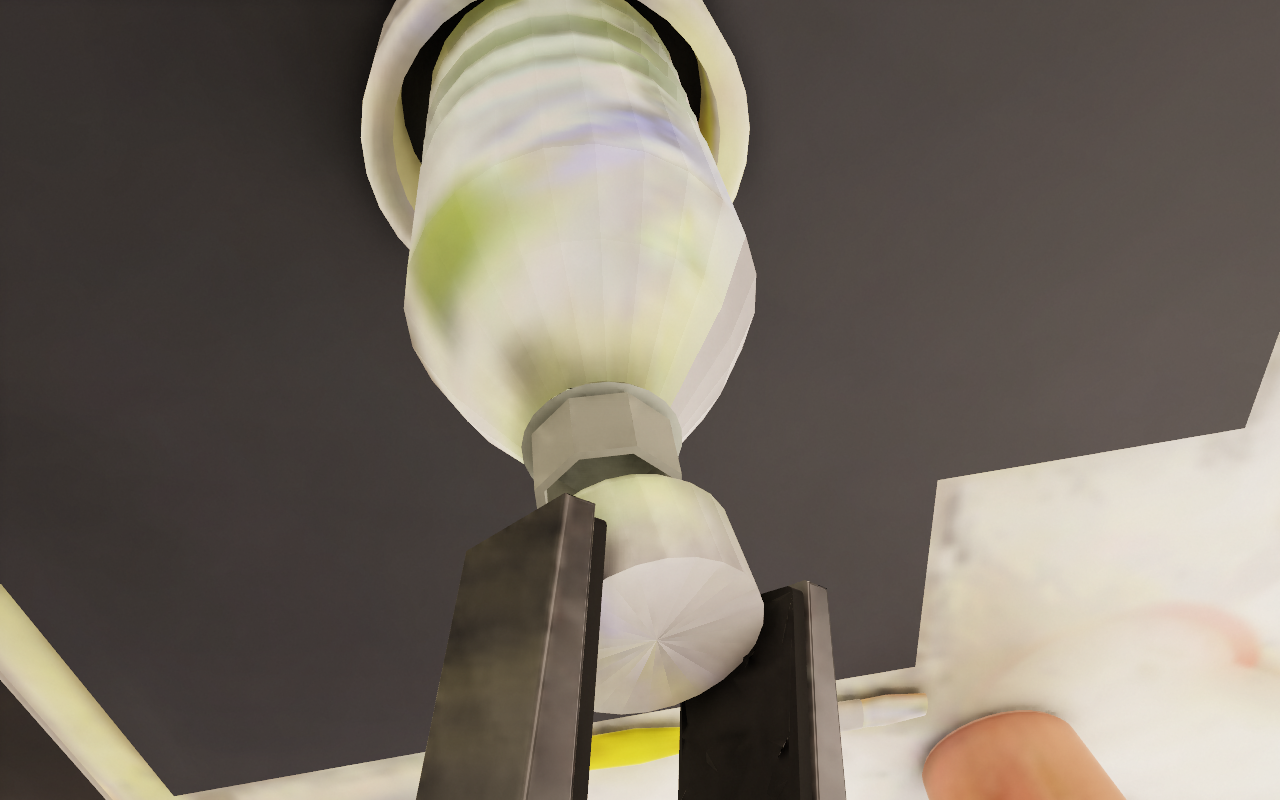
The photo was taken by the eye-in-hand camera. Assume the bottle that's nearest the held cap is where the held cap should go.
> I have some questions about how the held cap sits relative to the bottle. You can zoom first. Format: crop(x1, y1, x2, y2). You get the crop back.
crop(470, 340, 850, 720)
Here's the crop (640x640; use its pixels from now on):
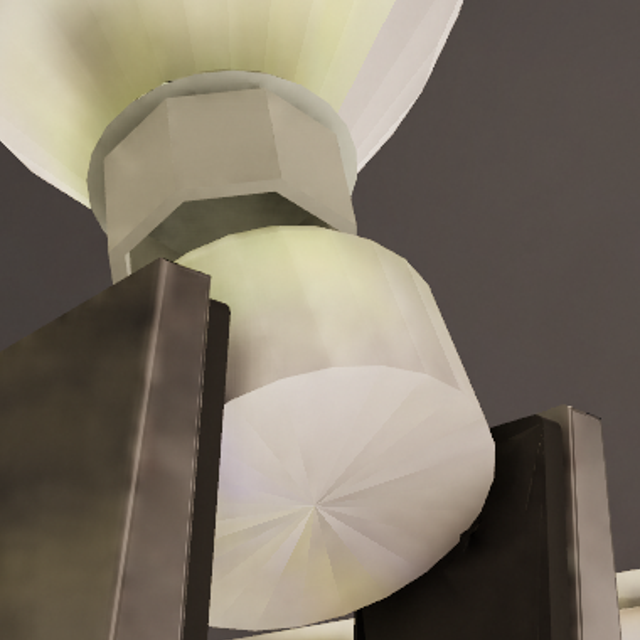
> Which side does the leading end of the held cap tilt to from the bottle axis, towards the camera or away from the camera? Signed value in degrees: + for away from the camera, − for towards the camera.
1.4
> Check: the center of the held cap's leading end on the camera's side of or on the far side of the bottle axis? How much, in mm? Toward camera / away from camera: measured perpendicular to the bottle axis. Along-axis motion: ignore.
Camera's side, 5.3 mm
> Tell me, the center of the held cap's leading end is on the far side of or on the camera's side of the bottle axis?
Camera's side
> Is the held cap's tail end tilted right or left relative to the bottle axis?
Right
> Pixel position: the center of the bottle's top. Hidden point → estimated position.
(234, 276)
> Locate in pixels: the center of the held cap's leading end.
(260, 350)
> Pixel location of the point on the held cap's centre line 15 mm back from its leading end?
(309, 491)
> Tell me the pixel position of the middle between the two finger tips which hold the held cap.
(302, 399)
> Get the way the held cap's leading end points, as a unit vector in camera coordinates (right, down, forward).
[-0.25, -0.57, 0.78]
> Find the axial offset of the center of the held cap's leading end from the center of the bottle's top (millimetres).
14.1 mm
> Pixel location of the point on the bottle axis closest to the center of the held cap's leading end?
(250, 396)
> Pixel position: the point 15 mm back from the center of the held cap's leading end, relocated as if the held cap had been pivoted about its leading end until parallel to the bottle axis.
(282, 500)
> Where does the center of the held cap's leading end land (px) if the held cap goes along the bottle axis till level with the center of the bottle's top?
(243, 231)
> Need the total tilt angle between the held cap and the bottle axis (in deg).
8.2°
